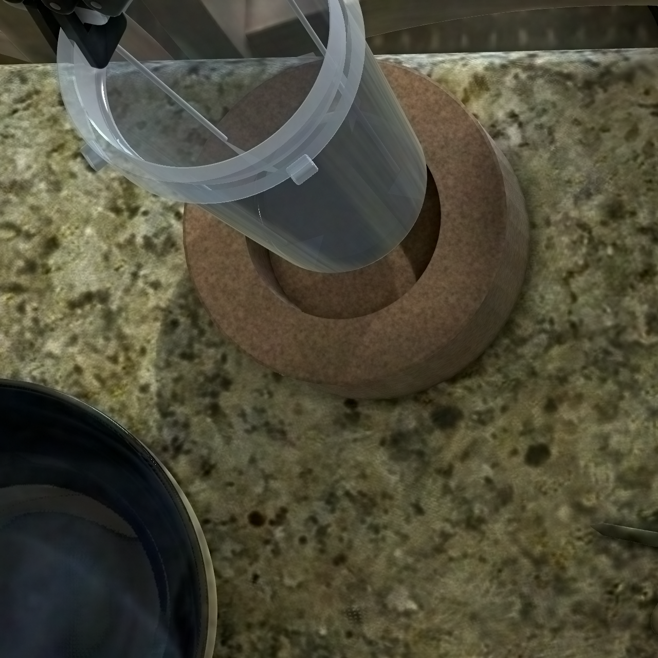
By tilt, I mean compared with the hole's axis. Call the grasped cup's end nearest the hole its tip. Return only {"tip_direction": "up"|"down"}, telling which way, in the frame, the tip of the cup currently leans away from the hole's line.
{"tip_direction": "down"}
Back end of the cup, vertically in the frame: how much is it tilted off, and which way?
7°, up
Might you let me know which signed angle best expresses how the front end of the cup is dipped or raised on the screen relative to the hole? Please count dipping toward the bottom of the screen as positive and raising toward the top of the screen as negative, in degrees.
+7°
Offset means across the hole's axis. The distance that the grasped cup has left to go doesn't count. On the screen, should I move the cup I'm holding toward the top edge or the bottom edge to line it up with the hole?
bottom
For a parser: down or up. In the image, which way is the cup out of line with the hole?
up
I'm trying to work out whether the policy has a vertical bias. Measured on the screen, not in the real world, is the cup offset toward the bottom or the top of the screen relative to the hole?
Top
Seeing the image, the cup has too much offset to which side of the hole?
The right
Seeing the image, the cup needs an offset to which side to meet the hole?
The left
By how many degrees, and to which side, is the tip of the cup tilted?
4° to the right
